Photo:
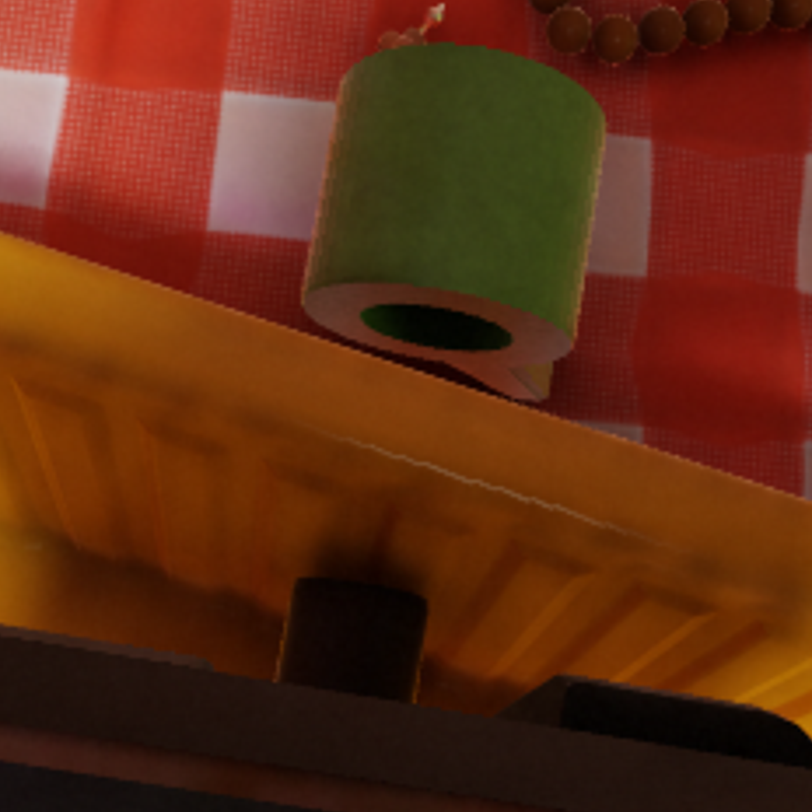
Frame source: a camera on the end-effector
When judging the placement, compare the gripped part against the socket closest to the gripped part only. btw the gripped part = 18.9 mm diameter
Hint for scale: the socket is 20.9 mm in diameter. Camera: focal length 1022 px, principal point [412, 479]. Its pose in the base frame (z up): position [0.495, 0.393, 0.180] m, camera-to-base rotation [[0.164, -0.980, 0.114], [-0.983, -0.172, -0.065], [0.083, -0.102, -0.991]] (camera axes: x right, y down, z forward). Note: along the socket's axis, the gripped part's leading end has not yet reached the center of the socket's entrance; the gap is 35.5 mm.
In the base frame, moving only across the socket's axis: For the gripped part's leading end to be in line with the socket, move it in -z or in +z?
+z
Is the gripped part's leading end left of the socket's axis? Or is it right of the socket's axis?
Left
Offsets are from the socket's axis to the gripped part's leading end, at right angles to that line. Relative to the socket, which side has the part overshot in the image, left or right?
Left
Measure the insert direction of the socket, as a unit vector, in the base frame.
[1.00, 0.00, 0.00]
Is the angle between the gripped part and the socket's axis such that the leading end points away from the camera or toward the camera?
Away
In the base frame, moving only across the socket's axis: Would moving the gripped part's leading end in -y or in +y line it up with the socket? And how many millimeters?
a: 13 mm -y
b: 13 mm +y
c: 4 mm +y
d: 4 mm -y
d
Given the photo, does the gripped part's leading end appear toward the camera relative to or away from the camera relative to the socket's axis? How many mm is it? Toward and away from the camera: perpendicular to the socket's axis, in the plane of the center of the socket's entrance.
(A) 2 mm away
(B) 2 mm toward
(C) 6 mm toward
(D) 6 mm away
D
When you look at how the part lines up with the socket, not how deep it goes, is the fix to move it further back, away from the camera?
No
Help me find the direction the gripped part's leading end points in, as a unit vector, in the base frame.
[1.00, 0.00, -0.06]
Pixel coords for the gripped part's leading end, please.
[362, 586]
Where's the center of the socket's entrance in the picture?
[436, 329]
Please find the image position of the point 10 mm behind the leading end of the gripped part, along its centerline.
[350, 659]
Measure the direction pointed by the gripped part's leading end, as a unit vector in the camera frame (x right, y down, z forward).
[0.16, -0.97, 0.17]
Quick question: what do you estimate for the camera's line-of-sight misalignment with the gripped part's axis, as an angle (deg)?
86
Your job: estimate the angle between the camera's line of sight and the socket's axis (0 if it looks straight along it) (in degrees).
75
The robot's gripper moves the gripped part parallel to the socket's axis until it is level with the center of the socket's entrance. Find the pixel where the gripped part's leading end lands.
[405, 334]
